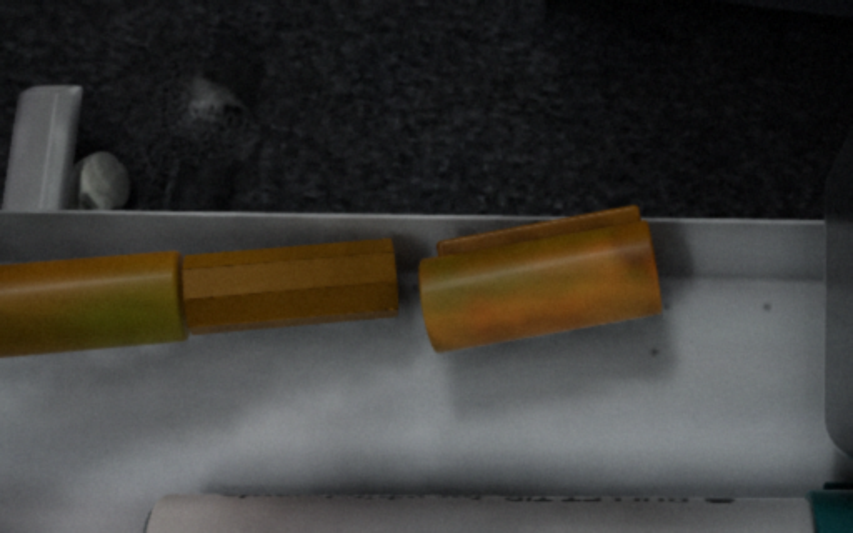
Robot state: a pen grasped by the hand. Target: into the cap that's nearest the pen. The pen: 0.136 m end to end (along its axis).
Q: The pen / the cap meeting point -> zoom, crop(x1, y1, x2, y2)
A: crop(160, 130, 500, 470)
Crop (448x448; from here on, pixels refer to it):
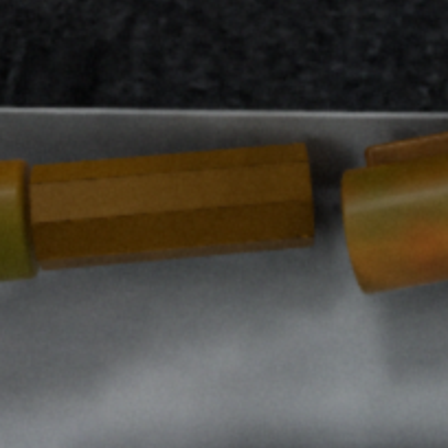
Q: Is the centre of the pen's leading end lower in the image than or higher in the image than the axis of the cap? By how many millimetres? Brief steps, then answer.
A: Leading end at (308,194), cap at (355,232)
Gap along the axis ≈ 6.0 mm
Pushed straight in, it lands at (353,187)
Its miss has a component of 45.3 px up in the image
Scale that way ≈ 7.68 px/mm
Offset = 45.3 / 7.68 = 5.9 mm
Answer: 5.9 mm higher
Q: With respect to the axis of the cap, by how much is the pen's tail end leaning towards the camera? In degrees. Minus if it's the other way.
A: 15
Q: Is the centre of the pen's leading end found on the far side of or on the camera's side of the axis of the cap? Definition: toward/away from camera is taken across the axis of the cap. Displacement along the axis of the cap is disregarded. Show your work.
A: Leading end at (308,194), cap at (355,232)
Gap along the axis ≈ 6.0 mm
Pushed straight in, it lands at (353,187)
Its miss has a component of 5.3 px away from the camera
Scale that way ≈ 1.27 px/mm
Offset = 5.3 / 1.27 = 4.2 mm
Answer: far side
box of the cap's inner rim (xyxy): [341, 176, 368, 288]
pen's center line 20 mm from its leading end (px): (157,207)
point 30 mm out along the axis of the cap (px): (134,269)
